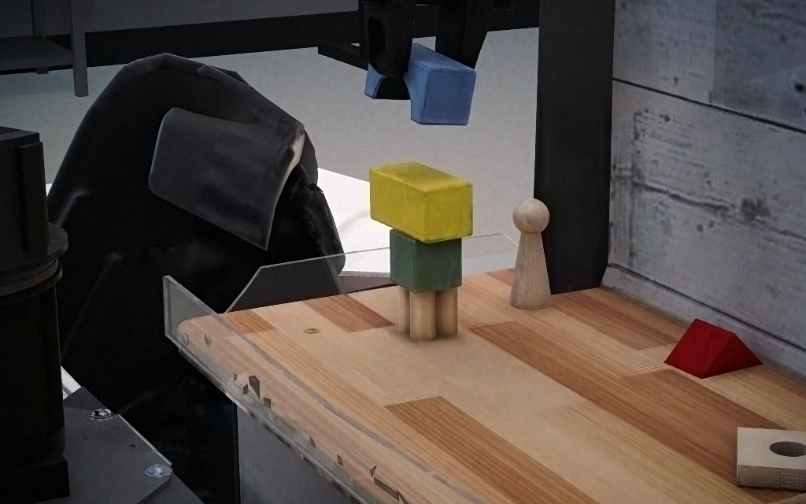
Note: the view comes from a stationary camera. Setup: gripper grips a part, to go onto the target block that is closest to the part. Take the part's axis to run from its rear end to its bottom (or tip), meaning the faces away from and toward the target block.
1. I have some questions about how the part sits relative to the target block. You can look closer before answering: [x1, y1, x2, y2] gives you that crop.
[320, 0, 560, 240]
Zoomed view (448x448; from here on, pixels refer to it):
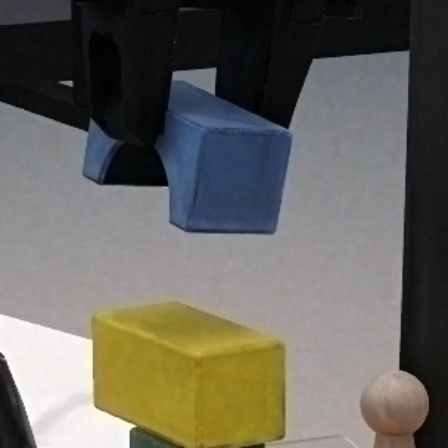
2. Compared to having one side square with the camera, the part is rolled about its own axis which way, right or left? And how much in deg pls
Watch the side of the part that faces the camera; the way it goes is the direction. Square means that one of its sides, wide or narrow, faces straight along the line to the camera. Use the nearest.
right, 33°
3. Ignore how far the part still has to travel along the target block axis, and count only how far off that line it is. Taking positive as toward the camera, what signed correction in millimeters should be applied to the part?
+7.3 mm
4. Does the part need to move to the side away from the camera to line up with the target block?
No
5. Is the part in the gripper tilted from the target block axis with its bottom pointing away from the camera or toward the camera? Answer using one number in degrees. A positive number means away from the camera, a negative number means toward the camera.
2
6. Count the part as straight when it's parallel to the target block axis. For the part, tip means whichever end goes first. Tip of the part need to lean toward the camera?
Yes
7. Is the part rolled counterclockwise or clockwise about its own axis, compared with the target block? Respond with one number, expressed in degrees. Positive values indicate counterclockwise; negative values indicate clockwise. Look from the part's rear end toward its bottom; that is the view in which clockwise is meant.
1
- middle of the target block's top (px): (186, 325)
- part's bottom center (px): (176, 205)
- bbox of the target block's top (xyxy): [89, 299, 287, 353]
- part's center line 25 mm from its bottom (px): (191, 118)
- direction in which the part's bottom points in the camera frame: [-0.16, 0.94, 0.30]
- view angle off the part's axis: 78°
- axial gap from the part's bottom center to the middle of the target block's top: 32.7 mm
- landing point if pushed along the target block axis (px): (178, 319)
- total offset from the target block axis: 7.7 mm
